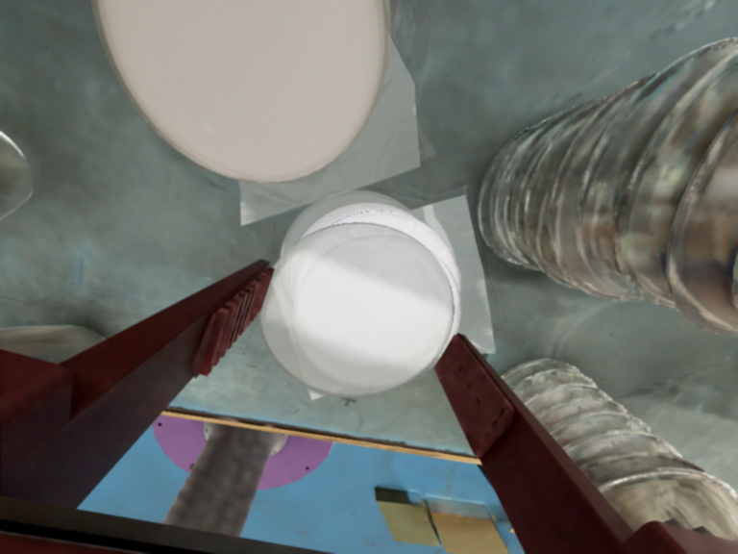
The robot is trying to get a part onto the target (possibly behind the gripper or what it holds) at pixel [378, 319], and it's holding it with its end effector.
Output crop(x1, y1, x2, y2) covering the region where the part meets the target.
crop(100, 80, 520, 500)
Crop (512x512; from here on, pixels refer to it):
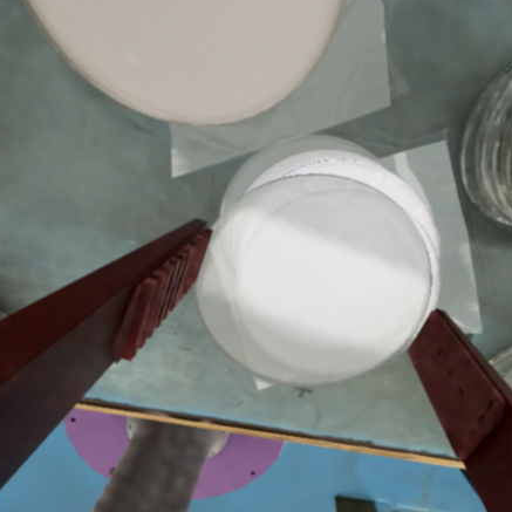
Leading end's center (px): (315, 290)
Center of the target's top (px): (339, 292)
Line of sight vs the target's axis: 28 degrees
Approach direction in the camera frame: [-0.07, -0.30, 0.95]
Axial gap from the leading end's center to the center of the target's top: 10 mm
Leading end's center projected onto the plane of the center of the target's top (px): (314, 279)
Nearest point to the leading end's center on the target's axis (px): (342, 304)

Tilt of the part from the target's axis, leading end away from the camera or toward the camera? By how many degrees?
0 degrees

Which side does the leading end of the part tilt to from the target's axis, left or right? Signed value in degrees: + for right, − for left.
1

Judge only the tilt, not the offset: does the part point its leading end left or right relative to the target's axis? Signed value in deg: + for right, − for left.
1

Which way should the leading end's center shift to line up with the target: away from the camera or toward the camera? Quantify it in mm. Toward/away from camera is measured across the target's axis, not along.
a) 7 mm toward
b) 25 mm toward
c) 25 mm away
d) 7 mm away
d

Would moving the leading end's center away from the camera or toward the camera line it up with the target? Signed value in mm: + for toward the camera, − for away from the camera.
-7

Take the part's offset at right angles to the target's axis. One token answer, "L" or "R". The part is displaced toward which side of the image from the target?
L
